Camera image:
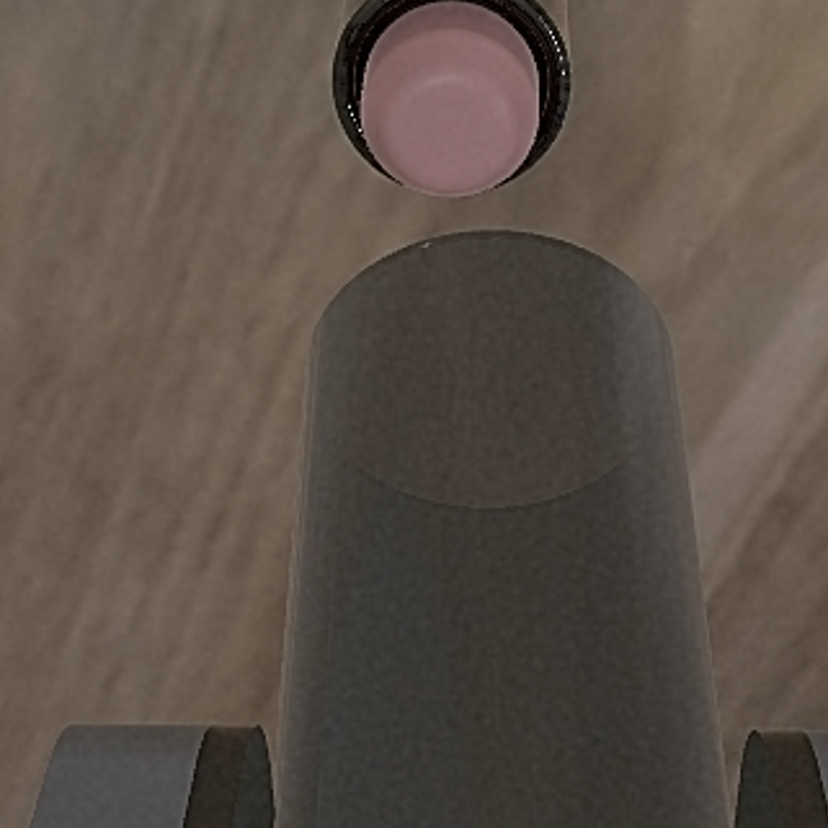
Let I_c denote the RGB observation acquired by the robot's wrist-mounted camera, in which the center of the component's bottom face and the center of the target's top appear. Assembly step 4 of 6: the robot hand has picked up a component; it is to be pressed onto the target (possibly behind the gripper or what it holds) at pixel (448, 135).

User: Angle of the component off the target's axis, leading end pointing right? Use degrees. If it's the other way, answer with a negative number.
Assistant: -2

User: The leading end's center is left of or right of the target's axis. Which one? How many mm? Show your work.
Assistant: Leading end at (489, 380), target at (448, 135)
Gap along the axis ≈ 29.3 mm
Pushed straight on, it lands at (493, 126)
Its miss has a component of 44.3 px right
Scale that way ≈ 15.8 px/mm
Offset = 44.3 / 15.8 = 2.8 mm
Answer: 2.8 mm right

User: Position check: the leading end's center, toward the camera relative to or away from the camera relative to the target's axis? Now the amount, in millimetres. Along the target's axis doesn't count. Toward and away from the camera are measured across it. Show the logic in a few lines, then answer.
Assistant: Leading end at (489, 380), target at (448, 135)
Gap along the axis ≈ 29.3 mm
Pushed straight on, it lands at (493, 126)
Its miss has a component of 10.2 px toward the camera
Scale that way ≈ 14.69 px/mm
Offset = 10.2 / 14.69 = 0.7 mm
Answer: 0.7 mm toward

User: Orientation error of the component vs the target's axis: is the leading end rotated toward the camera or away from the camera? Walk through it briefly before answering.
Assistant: If it were straight, the component would be seen about 33° from end-on
It's seen about 41° from end-on
Its tail end leans 41 - 33 = 8° away from the camera, so its leading end points toward the camera
Answer: Toward
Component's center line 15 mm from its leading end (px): (494, 599)
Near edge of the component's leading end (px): (498, 228)
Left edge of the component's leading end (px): (305, 377)
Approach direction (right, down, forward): [0.02, -0.63, 0.78]
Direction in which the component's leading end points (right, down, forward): [0.00, -0.73, 0.69]
